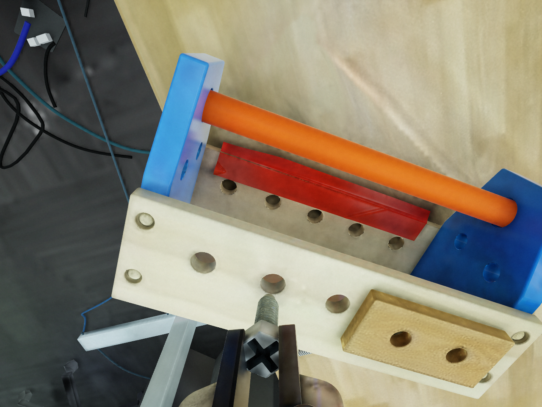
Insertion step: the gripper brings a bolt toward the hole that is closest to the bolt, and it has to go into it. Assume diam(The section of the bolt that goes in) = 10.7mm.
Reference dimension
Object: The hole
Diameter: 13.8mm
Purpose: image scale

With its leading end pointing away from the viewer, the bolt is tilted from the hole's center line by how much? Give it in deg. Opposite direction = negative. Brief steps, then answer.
If it were straight, the bolt would be seen about 41° from end-on
It's seen about 24° from end-on
Its tail end leans 41 - 24 = 17° toward the viewer, so its leading end points away from the viewer
So: 17

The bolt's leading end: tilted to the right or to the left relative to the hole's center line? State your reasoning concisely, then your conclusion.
Leading end at (268, 299)
50 mm back along its center line: (263, 353)
If it were straight, that would be at (265, 384)
The difference has a component of 3.3 px to the left
At about 2.5 px/mm, that's 3.3 / 2.5 = 1.3 mm
Its tail end leans asin(1.3 / 50) = 1° that way, so its leading end points to the right
So: Right

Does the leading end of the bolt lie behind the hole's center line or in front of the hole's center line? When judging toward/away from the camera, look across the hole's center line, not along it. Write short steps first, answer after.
Leading end at (268, 299), hole at (272, 284)
Gap along the axis ≈ 7.6 mm
Pushed straight in, it lands at (269, 290)
Its miss has a component of 6.2 px away from the viewer
Scale that way ≈ 1.41 px/mm
Offset = 6.2 / 1.41 = 4.4 mm
So: Behind

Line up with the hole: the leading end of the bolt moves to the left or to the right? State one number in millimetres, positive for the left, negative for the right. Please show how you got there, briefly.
Leading end at (268, 299), hole at (272, 284)
Gap along the axis ≈ 7.6 mm
Pushed straight in, it lands at (269, 290)
Its miss has a component of 3.6 px to the left
Scale that way ≈ 1.77 px/mm
Offset = 3.6 / 1.77 = 2.0 mm
So: -2.0

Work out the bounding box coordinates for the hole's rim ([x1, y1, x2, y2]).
[260, 274, 285, 294]

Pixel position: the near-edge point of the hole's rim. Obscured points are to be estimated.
(273, 274)

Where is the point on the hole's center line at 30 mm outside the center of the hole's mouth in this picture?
(271, 325)

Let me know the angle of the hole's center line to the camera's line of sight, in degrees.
39°

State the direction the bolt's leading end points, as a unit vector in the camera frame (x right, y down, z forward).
[0.04, -0.13, 0.99]
